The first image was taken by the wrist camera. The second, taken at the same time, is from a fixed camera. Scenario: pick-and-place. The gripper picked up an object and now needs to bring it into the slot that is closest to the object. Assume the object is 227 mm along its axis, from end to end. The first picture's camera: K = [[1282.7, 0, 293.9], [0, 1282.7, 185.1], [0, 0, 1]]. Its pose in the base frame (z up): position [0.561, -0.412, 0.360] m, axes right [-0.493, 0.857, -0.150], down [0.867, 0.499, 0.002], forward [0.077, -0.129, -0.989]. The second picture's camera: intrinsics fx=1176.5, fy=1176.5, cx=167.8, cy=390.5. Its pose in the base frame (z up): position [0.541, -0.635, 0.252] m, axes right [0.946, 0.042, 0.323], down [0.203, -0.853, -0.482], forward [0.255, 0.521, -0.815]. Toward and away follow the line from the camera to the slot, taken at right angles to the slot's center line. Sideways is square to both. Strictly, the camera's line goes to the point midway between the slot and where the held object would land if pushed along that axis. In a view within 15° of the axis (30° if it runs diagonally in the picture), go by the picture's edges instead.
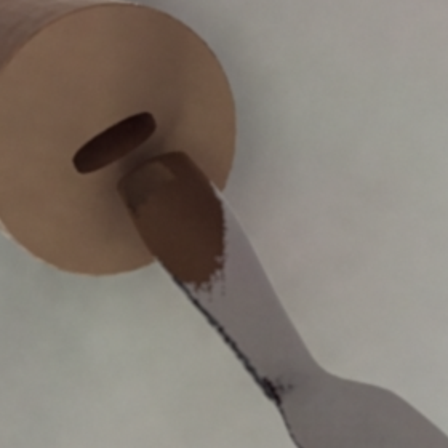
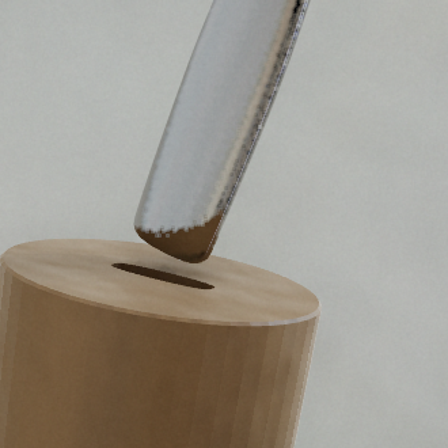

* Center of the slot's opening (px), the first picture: x=115, y=142
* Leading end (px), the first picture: x=149, y=169
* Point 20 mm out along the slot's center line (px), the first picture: x=150, y=159
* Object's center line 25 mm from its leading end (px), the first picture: x=173, y=203
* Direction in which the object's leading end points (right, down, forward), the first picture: [-0.31, -0.31, 0.90]
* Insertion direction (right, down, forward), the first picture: [-0.51, -0.22, 0.83]
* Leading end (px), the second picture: x=166, y=250
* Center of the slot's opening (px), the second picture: x=162, y=275
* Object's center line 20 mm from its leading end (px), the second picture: x=200, y=160
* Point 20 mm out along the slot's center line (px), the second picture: x=177, y=177
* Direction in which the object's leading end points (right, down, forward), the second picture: [-0.34, 0.85, 0.40]
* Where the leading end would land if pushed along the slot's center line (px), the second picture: x=164, y=266
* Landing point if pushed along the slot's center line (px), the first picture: x=143, y=166

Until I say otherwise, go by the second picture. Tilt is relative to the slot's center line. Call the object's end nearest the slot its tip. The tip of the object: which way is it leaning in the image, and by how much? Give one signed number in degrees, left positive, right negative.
11°

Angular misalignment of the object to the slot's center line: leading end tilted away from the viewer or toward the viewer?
Away

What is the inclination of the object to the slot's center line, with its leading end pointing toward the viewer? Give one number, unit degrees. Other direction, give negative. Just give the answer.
-7

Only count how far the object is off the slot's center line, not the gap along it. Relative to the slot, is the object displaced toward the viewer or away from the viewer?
Away from the viewer
